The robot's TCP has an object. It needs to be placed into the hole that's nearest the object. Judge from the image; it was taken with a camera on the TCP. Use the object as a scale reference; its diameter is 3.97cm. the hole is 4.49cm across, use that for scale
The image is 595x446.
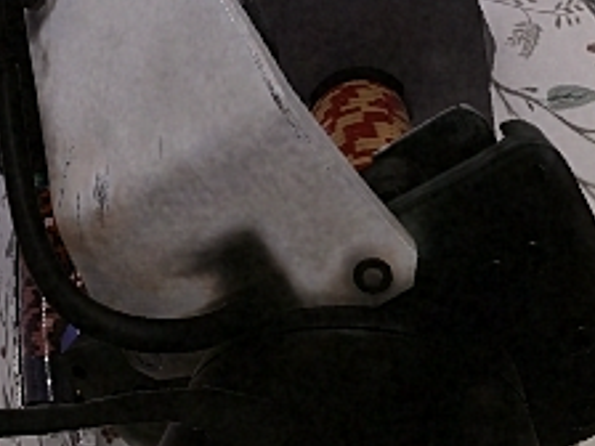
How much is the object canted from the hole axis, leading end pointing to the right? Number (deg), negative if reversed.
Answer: -1
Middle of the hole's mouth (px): [359, 116]
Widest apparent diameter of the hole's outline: 108 px
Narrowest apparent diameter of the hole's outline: 94 px
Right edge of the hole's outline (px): [413, 107]
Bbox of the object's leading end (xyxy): [309, 80, 407, 163]
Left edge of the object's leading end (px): [310, 131]
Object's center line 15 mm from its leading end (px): [363, 144]
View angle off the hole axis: 28°
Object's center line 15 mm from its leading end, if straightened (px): [361, 142]
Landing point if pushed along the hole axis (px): [357, 115]
